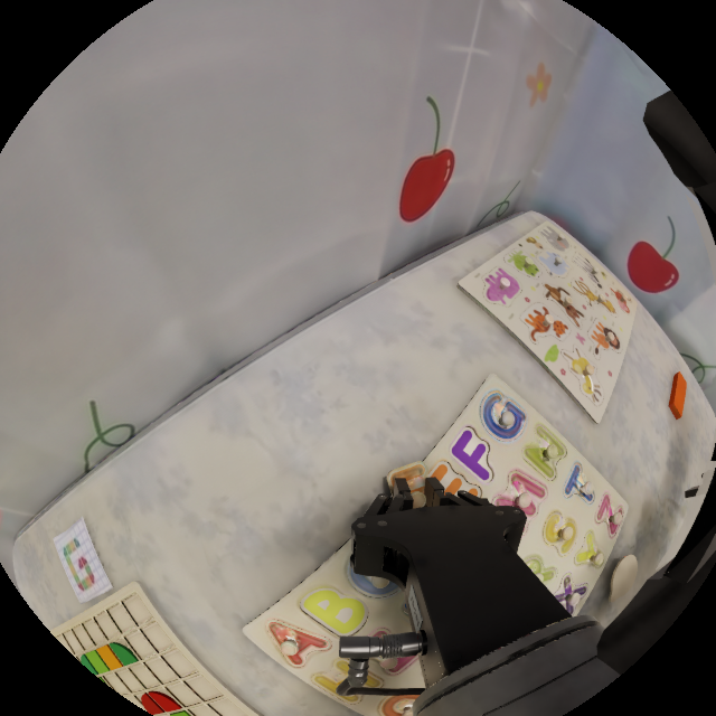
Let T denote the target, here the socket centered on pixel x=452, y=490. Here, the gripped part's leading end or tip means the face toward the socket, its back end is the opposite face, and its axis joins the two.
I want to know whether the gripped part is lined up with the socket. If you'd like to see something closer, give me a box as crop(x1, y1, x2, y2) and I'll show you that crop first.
crop(330, 350, 560, 580)
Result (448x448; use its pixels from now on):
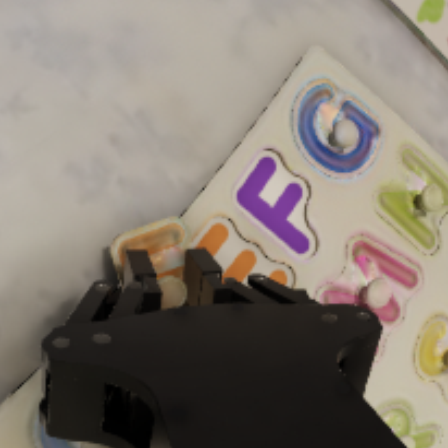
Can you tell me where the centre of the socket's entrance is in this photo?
(238, 273)
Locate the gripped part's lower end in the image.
(165, 282)
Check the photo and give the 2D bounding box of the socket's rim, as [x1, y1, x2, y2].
[169, 207, 302, 339]
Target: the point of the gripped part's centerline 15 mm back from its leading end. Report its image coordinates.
(175, 285)
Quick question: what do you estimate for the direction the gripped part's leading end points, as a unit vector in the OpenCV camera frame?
[-0.03, 0.40, 0.92]
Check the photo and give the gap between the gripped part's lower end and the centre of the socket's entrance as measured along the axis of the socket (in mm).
6 mm
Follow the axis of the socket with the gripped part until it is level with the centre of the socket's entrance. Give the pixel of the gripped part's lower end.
(161, 282)
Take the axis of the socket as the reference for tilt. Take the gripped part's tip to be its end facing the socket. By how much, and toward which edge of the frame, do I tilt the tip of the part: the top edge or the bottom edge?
5° toward the bottom edge
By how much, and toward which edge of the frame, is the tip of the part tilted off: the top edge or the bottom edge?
5° toward the top edge
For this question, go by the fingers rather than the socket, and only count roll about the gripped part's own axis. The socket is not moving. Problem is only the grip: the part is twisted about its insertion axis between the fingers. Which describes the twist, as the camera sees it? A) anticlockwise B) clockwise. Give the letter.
A
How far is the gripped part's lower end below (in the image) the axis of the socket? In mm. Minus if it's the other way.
0
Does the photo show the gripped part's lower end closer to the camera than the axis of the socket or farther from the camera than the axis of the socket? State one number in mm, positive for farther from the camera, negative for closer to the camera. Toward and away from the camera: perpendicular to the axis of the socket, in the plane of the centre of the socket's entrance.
-31
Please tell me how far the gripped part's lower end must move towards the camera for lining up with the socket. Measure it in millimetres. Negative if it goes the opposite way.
-31
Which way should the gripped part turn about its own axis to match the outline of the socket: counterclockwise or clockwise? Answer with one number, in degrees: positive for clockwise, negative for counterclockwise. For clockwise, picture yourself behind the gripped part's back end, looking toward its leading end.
-30
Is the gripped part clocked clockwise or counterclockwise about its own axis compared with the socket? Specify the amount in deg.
clockwise, 30°
